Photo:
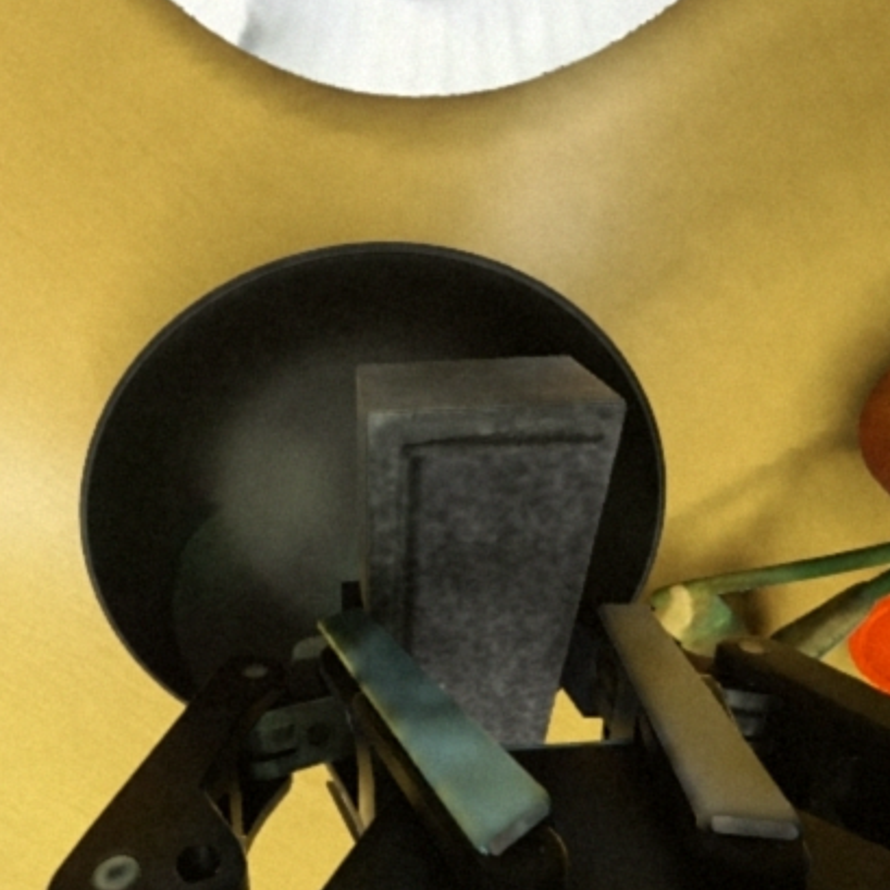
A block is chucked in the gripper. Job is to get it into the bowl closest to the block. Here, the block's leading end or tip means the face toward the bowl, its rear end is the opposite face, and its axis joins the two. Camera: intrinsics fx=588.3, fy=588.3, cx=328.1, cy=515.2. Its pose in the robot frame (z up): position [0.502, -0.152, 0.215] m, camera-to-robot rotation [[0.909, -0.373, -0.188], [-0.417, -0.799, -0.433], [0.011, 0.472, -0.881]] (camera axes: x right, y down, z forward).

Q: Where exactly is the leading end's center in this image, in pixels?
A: [444, 574]

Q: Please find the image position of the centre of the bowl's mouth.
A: [371, 558]

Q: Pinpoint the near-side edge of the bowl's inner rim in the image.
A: [293, 265]

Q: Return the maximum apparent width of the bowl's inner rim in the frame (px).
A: 570 px

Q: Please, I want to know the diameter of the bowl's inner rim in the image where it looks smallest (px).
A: 494 px

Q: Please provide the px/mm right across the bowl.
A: 3.4

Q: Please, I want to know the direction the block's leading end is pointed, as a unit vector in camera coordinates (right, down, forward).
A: [-0.03, -0.52, 0.85]

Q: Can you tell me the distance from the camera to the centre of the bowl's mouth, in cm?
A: 17.5 cm

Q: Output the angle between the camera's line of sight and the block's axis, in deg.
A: 39°

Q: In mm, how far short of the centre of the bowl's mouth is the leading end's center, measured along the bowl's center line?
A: 6.6 mm

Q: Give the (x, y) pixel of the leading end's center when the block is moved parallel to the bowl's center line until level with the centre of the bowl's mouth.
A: [440, 561]

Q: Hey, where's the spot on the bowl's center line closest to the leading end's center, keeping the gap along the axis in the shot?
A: [373, 570]

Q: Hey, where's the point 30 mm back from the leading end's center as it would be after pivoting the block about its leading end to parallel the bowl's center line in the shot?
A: [467, 643]

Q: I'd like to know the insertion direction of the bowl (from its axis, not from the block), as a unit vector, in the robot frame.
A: [0.00, 0.00, -1.00]

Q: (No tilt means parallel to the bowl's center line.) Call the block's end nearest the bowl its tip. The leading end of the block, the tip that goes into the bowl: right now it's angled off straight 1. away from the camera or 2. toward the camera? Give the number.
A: 2

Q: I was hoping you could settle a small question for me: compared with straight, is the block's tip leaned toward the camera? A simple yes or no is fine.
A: Yes

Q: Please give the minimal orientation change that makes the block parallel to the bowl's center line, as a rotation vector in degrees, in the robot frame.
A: [-3, 1, 0]

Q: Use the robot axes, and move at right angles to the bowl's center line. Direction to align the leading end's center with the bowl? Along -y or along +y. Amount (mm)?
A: +y, 9.8 mm

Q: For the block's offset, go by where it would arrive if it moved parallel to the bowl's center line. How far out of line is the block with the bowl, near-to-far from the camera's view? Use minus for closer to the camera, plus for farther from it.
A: +6.5 mm

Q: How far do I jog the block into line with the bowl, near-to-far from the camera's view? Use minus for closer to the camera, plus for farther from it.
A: -6.5 mm

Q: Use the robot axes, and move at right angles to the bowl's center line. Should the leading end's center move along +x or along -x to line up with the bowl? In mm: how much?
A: -x, 18.0 mm

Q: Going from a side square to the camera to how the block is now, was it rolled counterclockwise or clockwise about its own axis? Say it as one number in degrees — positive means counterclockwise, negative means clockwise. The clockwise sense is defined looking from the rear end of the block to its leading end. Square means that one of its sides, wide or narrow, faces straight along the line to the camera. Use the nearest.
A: -18

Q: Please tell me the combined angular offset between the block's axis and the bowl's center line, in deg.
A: 4°
